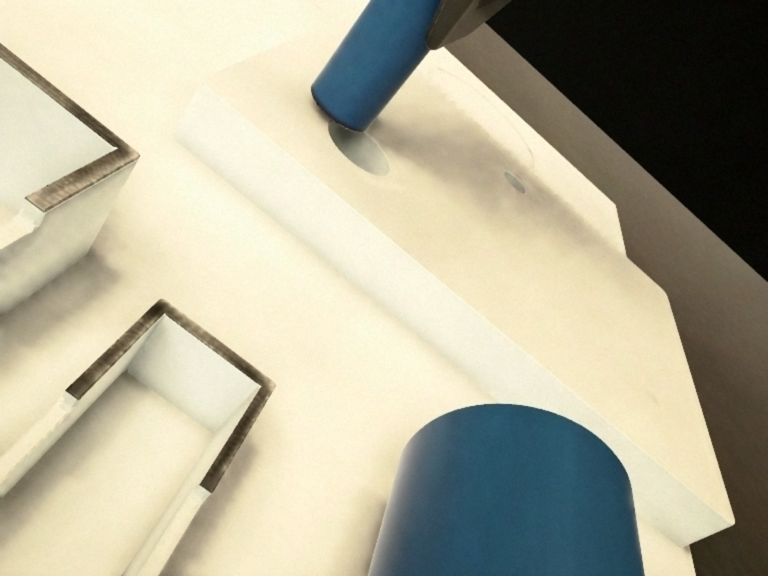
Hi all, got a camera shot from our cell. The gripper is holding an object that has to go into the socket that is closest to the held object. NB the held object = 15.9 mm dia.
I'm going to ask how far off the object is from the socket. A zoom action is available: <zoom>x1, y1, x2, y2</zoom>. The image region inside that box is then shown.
<zoom>220, 0, 510, 290</zoom>
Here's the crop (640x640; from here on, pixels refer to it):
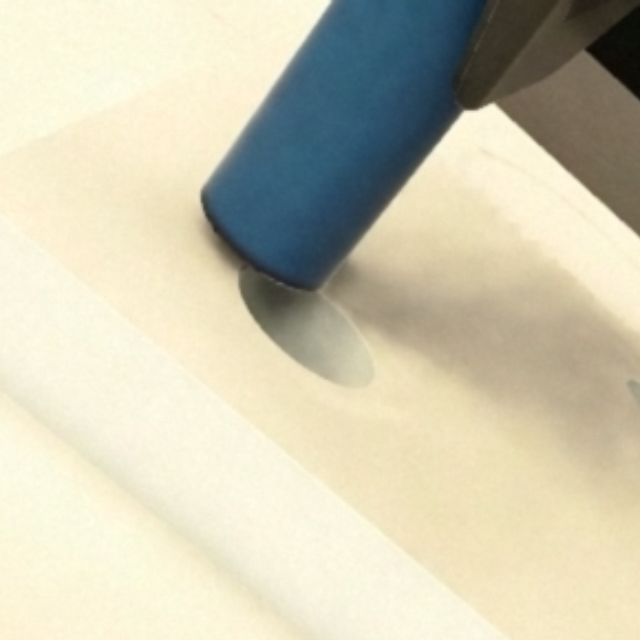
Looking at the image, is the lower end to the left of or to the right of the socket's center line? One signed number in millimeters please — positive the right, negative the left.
-9.1
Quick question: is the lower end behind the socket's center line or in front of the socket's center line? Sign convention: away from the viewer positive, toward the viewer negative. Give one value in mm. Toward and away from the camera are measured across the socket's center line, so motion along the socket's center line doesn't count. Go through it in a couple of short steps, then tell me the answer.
Lower end at (262, 238), socket at (309, 324)
Gap along the axis ≈ 2.2 mm
Pushed straight in, it lands at (250, 254)
Its miss has a component of 16.4 px away from the viewer
Scale that way ≈ 3.87 px/mm
Offset = 16.4 / 3.87 = 4.2 mm
Answer: 4.2
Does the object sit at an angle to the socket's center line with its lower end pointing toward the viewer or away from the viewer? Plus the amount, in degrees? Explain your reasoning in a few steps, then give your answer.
If it were straight, the object would be seen about 68° from end-on
It's seen about 67° from end-on
Its upper end leans 68 - 67 = 1° toward the viewer, so its lower end points away from the viewer
Answer: 1° away
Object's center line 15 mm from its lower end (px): (348, 123)
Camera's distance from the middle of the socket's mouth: 14.3 cm
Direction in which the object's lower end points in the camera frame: [-0.60, 0.59, 0.54]
